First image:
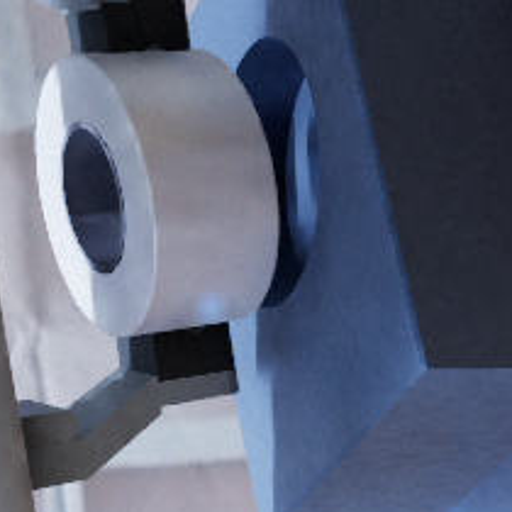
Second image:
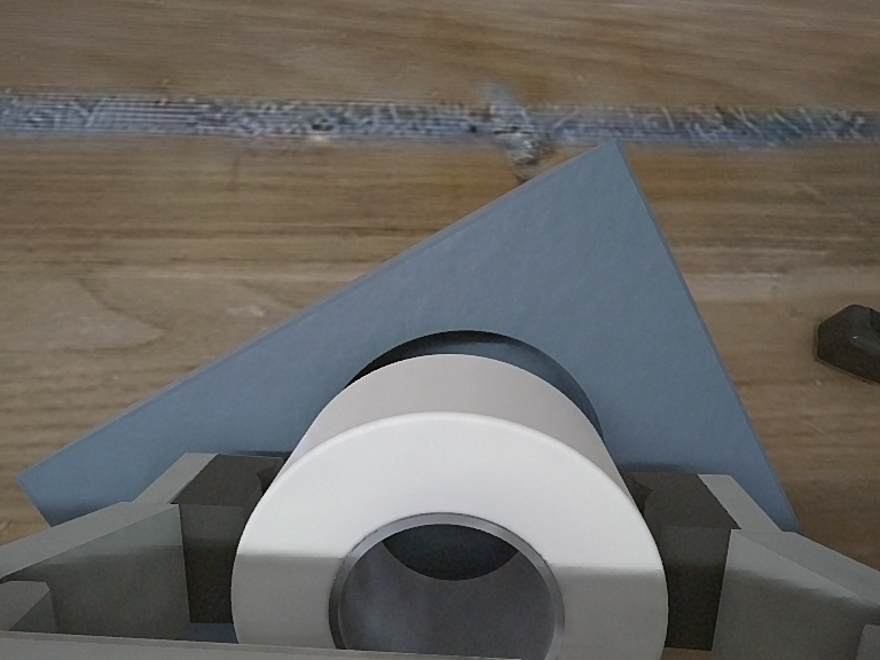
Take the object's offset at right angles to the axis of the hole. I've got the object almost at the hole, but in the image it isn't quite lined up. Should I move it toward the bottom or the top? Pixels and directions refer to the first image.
top
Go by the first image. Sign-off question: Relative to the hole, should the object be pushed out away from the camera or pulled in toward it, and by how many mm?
Out away from the camera, 1 mm
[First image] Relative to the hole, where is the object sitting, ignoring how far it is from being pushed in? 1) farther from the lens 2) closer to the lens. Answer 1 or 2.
2
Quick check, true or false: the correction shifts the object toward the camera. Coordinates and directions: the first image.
False
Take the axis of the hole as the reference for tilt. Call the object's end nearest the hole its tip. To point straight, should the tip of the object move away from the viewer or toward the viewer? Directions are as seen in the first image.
toward
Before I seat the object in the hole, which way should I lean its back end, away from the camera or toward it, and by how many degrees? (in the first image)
Away from the camera, by 6 degrees.
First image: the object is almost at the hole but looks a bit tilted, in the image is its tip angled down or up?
its tip is angled up.
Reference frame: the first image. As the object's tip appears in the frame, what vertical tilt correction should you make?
Tip tilted down
